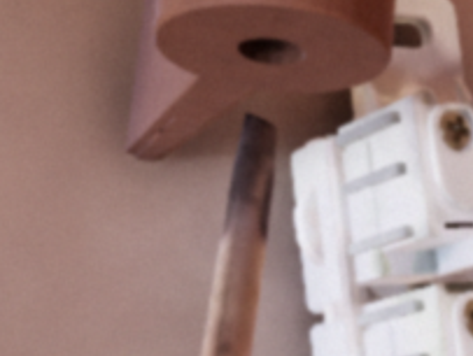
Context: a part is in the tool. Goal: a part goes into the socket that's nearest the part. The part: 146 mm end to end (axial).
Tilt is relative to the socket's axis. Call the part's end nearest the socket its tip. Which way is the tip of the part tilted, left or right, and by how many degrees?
Right, 1.7 degrees
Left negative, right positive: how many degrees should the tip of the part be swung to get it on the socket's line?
-1.7°
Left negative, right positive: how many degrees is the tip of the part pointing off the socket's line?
1.7°
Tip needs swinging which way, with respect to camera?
Toward the camera.
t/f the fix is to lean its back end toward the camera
false
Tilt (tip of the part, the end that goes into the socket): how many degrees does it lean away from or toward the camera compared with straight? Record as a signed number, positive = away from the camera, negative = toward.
30.5°
